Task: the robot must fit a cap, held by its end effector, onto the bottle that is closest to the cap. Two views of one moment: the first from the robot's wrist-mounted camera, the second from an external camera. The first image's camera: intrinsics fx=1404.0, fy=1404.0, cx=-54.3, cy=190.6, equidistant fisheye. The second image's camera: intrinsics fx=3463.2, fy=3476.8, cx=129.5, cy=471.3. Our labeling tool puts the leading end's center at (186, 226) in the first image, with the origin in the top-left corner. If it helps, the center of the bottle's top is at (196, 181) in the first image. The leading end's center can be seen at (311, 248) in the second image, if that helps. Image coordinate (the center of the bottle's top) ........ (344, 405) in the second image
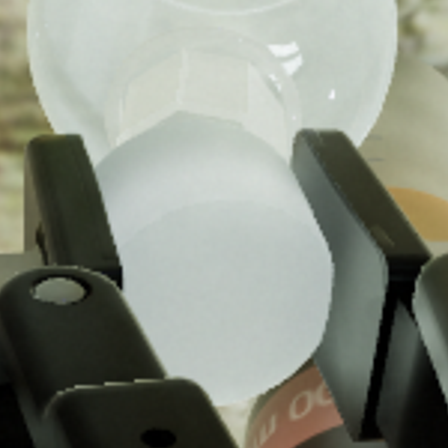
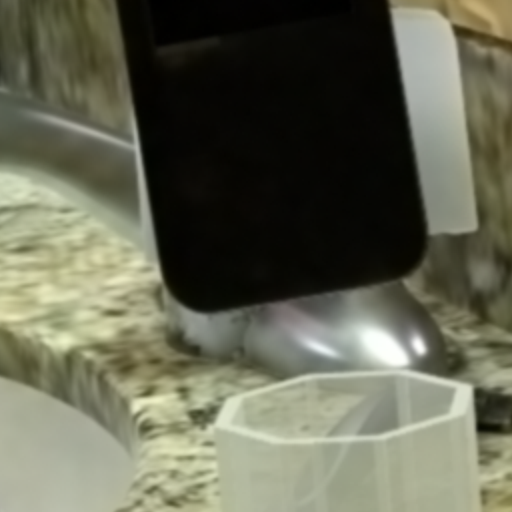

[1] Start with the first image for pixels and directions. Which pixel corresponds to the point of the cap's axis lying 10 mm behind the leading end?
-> (202, 270)
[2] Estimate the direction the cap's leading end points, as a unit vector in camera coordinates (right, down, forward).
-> [-0.03, -0.48, 0.88]
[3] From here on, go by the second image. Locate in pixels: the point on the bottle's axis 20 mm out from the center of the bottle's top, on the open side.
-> (326, 182)
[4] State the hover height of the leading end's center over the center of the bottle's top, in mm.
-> 14.5
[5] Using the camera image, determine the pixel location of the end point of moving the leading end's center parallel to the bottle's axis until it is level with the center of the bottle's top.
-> (325, 408)
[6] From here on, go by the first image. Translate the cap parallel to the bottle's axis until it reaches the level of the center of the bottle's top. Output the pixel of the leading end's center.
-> (193, 169)
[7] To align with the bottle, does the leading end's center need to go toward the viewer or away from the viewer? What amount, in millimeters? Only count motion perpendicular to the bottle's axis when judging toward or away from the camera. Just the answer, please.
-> 1.7 mm away
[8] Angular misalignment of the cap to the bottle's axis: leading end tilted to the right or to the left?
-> Left
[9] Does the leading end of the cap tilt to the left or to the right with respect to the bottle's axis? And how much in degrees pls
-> 14° left
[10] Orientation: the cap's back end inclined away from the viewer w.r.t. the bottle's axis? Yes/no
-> No
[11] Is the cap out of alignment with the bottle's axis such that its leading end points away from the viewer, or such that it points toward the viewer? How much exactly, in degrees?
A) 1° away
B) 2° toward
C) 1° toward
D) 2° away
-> D
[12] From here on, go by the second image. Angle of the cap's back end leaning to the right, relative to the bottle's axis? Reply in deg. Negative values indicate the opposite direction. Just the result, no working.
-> -1
